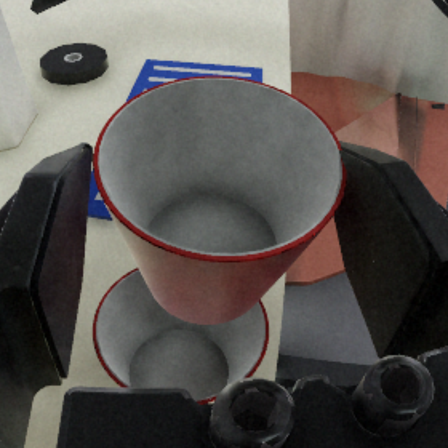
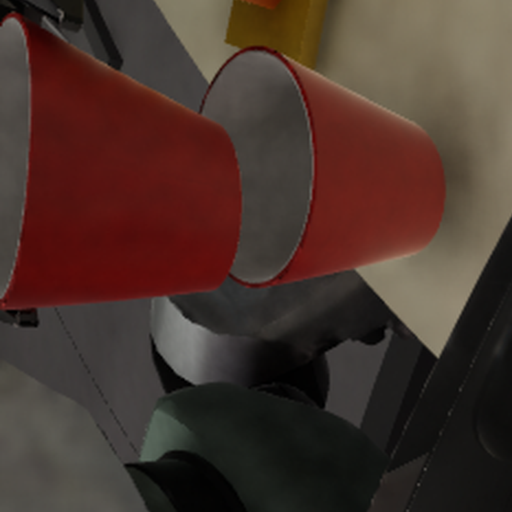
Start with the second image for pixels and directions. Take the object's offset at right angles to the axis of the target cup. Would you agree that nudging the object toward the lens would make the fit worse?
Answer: Yes

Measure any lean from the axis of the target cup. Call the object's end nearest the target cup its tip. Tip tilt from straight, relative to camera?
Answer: 6° toward the camera.

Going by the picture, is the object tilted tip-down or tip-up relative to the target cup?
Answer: tip-down

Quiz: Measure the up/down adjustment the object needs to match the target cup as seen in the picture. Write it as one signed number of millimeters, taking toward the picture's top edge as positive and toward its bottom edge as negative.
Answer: +9.8 mm
